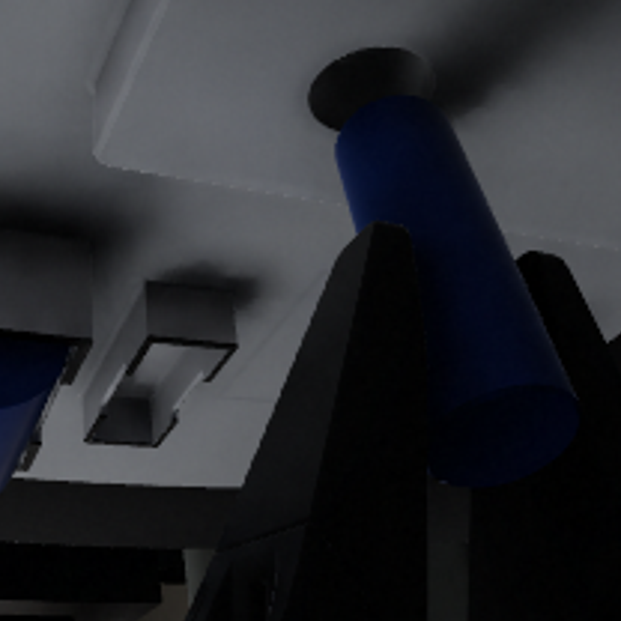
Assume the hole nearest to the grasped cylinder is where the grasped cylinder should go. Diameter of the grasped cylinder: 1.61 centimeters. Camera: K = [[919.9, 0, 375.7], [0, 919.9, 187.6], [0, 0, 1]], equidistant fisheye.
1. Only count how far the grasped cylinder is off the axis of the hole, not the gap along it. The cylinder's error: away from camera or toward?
Away from the camera.
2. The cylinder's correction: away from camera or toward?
Toward the camera.
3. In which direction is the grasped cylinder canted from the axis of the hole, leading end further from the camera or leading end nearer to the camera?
Further
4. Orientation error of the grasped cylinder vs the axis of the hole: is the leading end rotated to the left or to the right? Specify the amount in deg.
4° left
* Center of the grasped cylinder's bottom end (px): (393, 144)
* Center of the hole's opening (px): (372, 93)
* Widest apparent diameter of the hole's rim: 126 px
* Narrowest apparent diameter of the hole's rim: 82 px
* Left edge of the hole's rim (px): (310, 108)
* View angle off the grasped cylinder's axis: 38°
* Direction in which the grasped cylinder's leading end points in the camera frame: [-0.20, -0.61, 0.77]
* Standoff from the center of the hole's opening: 0.5 cm
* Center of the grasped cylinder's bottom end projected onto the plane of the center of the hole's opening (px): (387, 117)
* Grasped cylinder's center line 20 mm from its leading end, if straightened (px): (425, 271)
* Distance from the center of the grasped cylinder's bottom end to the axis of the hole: 0.6 cm
